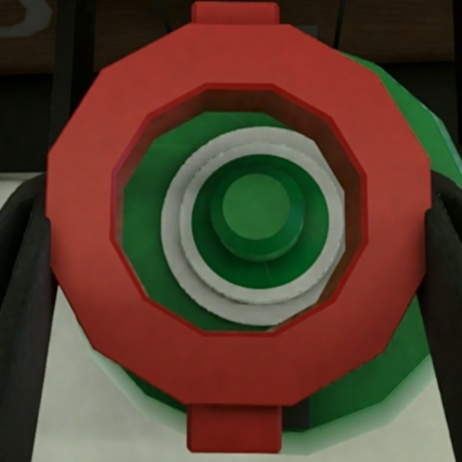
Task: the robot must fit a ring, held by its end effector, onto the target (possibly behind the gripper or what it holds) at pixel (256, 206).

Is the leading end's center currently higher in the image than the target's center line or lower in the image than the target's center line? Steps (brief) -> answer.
Leading end at (233, 220), target at (256, 206)
Gap along the axis ≈ 19.9 mm
Pushed straight on, it lands at (240, 236)
Its miss has a component of 30.6 px toward the bottom of the picture
Scale that way ≈ 4.73 px/mm
Offset = 30.6 / 4.73 = 6.5 mm
Answer: lower
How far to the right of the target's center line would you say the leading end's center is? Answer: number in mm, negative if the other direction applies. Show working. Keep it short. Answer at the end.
Leading end at (233, 220), target at (256, 206)
Gap along the axis ≈ 19.9 mm
Pushed straight on, it lands at (240, 236)
Its miss has a component of 16.0 px to the left
Scale that way ≈ 4.82 px/mm
Offset = 16.0 / 4.82 = 3.3 mm
Answer: -3.3
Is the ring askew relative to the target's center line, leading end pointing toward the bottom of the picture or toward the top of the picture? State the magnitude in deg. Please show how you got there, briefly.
Leading end at (233, 220)
10 mm back along its center line: (237, 210)
If it were straight, that would be at (229, 209)
The difference has a component of 1.5 px toward the bottom of the picture
At about 5.93 px/mm, that's 1.5 / 5.93 = 0.3 mm
Its top leans asin(0.3 / 10) = 2° that way, so its leading end points toward the top of the picture
Answer: up, 2 degrees
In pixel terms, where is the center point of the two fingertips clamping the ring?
(234, 193)
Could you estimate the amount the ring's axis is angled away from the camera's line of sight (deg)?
10 degrees
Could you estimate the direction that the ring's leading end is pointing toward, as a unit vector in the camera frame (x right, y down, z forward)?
[-0.01, 0.14, 0.99]
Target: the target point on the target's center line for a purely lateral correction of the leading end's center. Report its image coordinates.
(251, 184)
